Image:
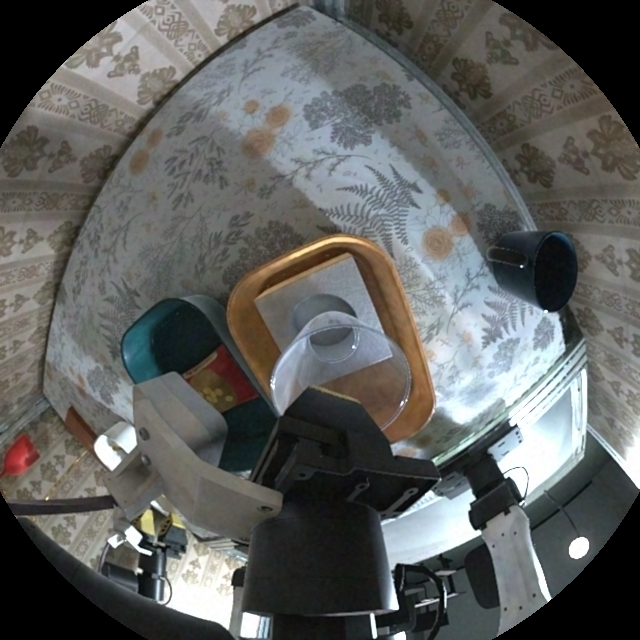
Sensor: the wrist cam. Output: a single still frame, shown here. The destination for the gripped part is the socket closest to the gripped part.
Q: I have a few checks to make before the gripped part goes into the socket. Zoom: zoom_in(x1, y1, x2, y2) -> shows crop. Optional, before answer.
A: zoom_in(230, 250, 410, 430)
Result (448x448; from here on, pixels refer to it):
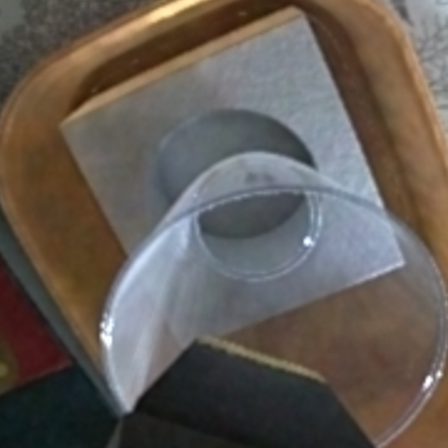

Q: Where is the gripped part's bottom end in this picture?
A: (254, 218)

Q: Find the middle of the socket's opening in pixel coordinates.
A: (232, 196)

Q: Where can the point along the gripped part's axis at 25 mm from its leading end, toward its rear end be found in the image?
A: (259, 243)

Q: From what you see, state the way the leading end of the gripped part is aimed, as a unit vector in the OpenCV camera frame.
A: [-0.01, -0.26, 0.97]

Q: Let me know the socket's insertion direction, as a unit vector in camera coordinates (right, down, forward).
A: [0.04, -0.31, 0.95]

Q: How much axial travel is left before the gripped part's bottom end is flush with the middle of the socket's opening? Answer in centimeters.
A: Unclear from this far: probably 0 to 1.6 cm. A closer look would settle it.

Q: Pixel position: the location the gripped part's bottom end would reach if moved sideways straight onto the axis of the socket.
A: (232, 200)

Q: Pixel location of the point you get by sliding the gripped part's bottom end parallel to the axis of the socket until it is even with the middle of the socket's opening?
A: (254, 214)

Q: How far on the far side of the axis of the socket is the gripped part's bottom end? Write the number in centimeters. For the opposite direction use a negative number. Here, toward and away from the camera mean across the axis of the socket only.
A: 0.7

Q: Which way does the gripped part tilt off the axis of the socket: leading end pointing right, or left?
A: left

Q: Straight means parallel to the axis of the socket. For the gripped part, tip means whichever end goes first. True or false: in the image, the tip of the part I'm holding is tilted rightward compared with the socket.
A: False

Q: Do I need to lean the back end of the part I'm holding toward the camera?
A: No.

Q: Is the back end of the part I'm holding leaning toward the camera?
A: Yes.
